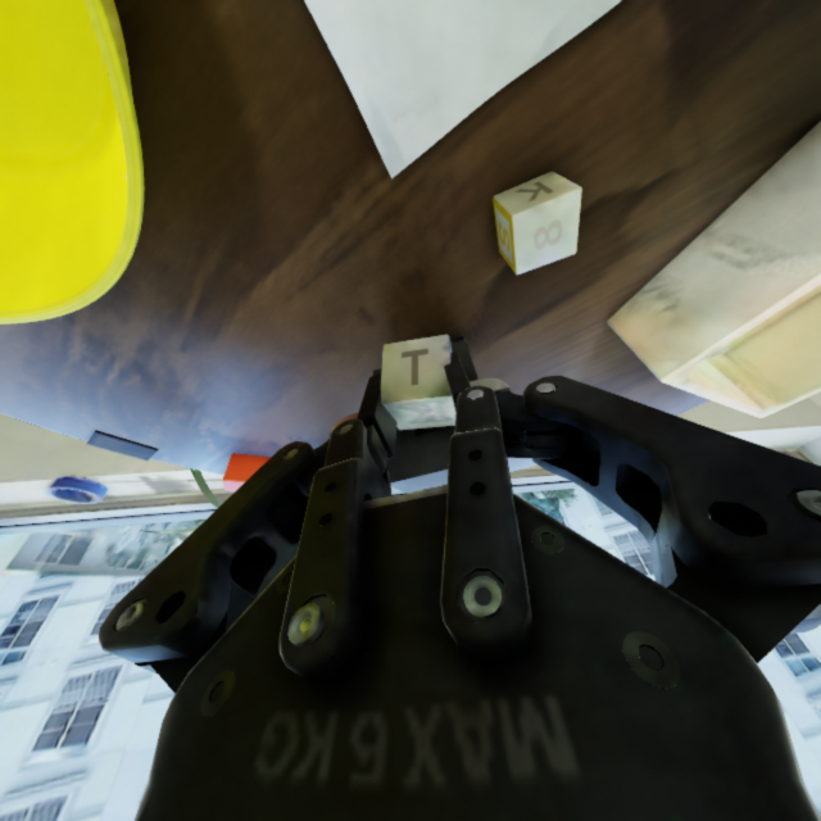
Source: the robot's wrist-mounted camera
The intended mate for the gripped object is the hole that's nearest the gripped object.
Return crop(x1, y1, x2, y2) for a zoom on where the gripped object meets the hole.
crop(360, 330, 530, 500)
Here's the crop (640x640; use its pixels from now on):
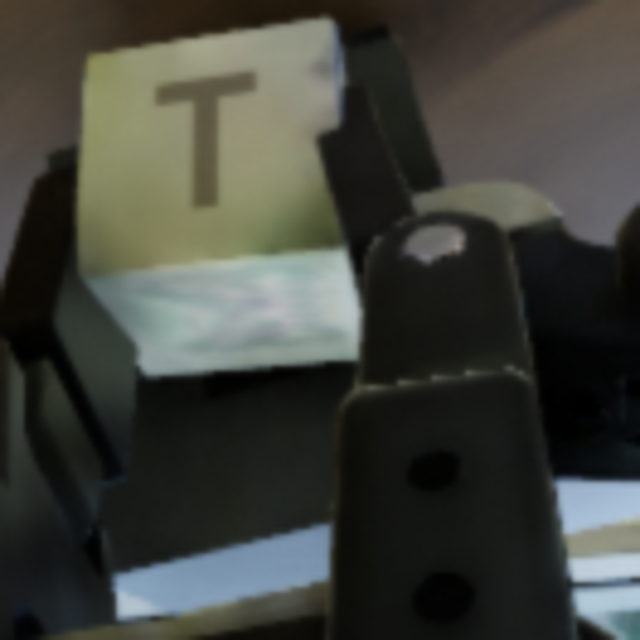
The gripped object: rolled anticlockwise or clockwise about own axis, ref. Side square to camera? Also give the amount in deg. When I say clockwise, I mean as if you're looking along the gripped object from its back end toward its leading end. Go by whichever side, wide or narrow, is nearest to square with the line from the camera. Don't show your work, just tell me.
Clockwise, 19°
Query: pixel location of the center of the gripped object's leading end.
(255, 266)
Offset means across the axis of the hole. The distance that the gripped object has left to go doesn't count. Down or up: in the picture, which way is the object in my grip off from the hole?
down
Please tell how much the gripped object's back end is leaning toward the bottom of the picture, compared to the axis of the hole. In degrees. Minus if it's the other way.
-2
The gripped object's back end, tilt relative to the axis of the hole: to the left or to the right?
Right
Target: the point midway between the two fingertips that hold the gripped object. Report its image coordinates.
(218, 197)
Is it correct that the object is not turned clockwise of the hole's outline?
No
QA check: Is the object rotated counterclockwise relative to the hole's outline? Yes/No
No
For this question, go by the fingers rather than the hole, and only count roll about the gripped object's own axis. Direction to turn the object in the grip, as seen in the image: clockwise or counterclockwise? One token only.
counterclockwise
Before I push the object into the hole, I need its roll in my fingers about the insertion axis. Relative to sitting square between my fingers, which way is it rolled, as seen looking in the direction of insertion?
Clockwise
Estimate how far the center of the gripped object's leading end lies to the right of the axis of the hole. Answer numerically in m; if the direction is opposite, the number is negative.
-0.0010
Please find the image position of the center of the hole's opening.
(273, 261)
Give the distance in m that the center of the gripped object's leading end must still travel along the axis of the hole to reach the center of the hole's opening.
0.0059 m
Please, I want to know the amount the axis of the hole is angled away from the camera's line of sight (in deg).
30°
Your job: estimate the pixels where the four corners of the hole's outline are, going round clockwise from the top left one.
(140, 194), (365, 120), (428, 339), (175, 409)
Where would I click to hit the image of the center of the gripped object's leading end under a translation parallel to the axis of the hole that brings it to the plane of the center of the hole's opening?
(266, 283)
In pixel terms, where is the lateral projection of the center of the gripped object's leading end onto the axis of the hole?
(261, 242)
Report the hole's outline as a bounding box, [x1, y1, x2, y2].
[140, 120, 428, 409]
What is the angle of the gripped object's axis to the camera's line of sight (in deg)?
30°
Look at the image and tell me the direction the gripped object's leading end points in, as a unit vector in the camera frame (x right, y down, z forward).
[0.25, 0.43, 0.87]
